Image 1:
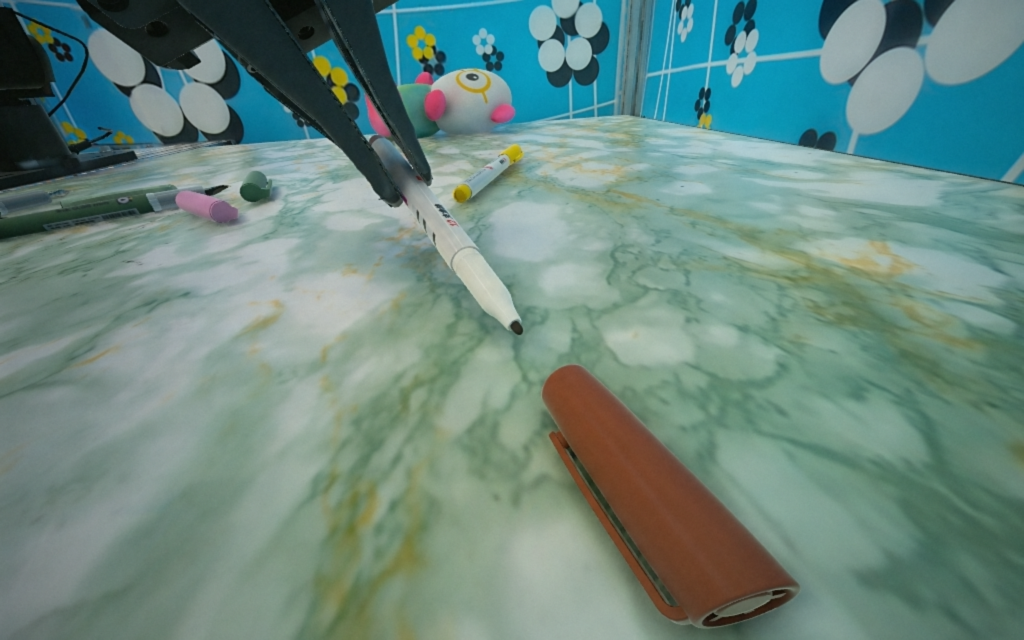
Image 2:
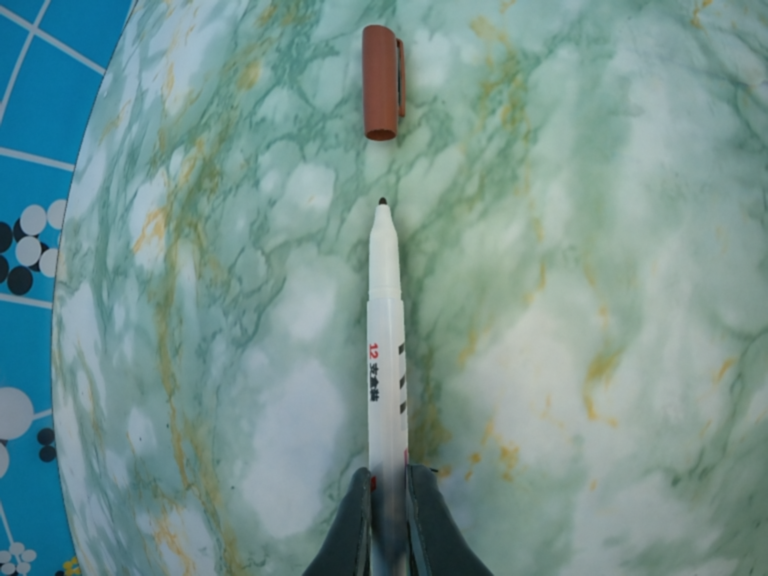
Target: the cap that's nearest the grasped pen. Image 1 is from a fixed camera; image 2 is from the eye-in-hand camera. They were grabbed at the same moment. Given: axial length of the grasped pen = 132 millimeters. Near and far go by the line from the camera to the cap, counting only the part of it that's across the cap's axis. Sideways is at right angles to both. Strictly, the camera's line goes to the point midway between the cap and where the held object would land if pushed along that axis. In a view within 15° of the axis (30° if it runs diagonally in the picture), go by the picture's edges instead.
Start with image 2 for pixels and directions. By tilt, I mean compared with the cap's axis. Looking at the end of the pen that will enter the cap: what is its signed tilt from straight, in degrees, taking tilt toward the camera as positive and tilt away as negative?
-15°
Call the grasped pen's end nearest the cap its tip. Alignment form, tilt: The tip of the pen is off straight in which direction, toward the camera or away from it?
The tip is off straight by 15° away from the camera.
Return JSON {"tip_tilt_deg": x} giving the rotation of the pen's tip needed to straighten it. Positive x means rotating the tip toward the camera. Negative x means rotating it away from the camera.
{"tip_tilt_deg": 15}
